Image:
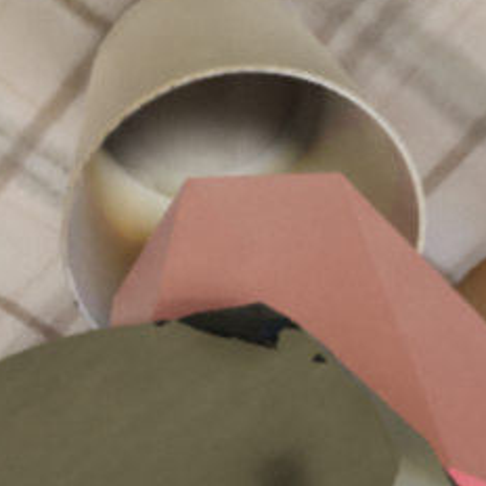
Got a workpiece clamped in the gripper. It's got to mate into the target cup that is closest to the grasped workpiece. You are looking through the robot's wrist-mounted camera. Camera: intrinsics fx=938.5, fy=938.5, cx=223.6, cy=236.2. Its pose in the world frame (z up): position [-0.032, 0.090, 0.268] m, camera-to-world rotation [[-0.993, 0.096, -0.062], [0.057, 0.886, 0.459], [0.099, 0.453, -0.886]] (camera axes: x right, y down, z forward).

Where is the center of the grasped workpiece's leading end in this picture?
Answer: (260, 292)
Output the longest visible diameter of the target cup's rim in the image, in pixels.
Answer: 354
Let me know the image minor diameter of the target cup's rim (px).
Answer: 311
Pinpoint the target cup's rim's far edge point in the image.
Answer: (281, 381)
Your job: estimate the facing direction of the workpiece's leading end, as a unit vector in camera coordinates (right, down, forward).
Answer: [-0.12, -0.43, 0.90]
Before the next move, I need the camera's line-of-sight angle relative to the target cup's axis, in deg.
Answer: 28.3
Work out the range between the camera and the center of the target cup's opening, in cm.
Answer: 18.8 cm
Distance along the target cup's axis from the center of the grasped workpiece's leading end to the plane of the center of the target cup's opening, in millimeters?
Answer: 13.5 mm
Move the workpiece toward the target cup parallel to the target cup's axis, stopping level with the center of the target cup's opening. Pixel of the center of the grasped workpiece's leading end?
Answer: (251, 258)
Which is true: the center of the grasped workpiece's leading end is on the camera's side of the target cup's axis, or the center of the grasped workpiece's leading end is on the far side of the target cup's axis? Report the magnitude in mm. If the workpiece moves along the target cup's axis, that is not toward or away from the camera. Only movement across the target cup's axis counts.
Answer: 3.9 mm to the far side
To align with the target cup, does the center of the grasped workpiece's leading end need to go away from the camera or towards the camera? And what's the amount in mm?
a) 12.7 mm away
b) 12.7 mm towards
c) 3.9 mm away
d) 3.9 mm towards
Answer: d
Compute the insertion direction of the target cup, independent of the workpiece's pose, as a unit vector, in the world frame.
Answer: [0.00, 0.00, -1.00]
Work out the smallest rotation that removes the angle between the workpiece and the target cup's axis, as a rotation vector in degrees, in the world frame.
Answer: [-2, 1, 0]
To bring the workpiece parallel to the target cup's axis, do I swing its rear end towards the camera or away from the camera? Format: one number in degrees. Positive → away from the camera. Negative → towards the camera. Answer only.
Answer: 1.4
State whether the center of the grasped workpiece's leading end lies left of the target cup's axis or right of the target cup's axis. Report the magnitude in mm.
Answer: 0.3 mm right
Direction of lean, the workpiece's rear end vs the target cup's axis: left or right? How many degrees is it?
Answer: 1.3° right
